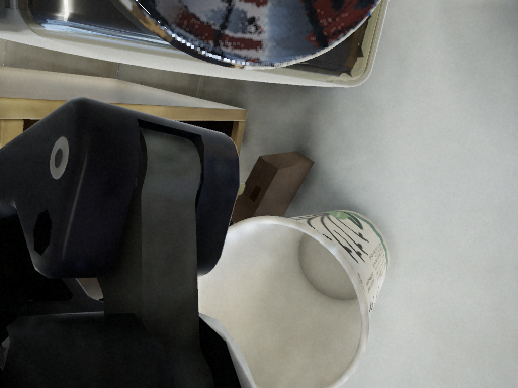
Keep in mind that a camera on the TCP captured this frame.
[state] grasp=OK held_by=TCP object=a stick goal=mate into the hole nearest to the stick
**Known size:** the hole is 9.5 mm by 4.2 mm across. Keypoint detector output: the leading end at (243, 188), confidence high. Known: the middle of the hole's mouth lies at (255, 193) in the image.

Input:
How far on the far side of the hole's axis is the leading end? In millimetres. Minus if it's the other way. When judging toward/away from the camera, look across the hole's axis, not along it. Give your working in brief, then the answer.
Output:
Leading end at (243, 188), hole at (255, 193)
Gap along the axis ≈ 8.6 mm
Pushed straight in, it lands at (250, 186)
Its miss has a component of 3.1 px farther from the camera
Scale that way ≈ 1.55 px/mm
Offset = 3.1 / 1.55 = 2.0 mm
Answer: 2.0
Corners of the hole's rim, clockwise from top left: (256, 184), (261, 188), (254, 202), (248, 198)
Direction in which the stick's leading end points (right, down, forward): [0.44, -0.12, 0.89]
